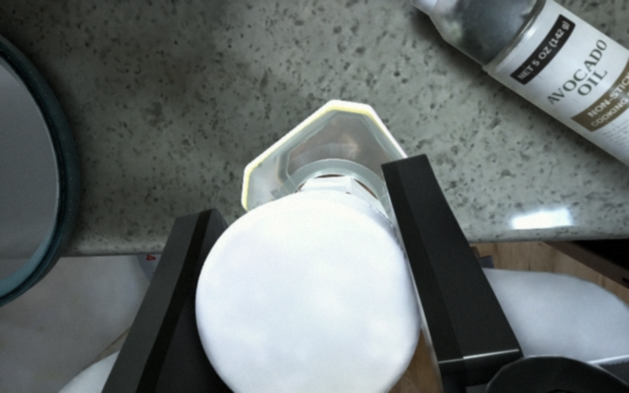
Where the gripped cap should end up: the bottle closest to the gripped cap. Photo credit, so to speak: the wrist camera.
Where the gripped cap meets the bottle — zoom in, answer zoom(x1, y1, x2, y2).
zoom(180, 103, 470, 393)
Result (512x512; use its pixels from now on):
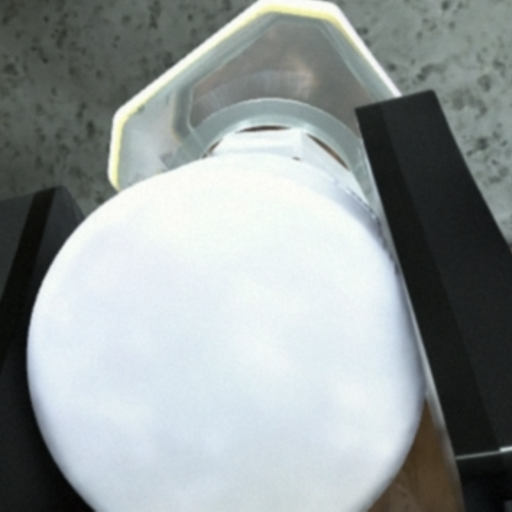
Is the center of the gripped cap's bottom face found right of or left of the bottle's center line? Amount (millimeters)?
left, 0.5 mm
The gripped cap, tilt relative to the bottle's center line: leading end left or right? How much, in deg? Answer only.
right, 4°
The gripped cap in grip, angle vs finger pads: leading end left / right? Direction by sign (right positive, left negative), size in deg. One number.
-1
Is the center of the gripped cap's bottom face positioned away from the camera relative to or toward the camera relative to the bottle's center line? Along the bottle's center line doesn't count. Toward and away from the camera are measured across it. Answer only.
away
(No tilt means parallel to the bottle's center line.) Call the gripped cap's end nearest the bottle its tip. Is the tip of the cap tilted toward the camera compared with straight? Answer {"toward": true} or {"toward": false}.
{"toward": false}
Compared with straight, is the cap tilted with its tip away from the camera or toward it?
It's tilted with its tip away from the camera.
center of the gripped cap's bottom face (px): [251, 301]
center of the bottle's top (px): [264, 250]
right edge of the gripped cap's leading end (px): [404, 331]
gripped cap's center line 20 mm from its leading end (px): [220, 361]
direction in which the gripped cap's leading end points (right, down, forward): [0.14, -0.03, 0.99]
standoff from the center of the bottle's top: 9.0 mm
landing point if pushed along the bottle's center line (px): [256, 273]
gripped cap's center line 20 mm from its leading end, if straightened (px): [234, 397]
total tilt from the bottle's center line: 8°
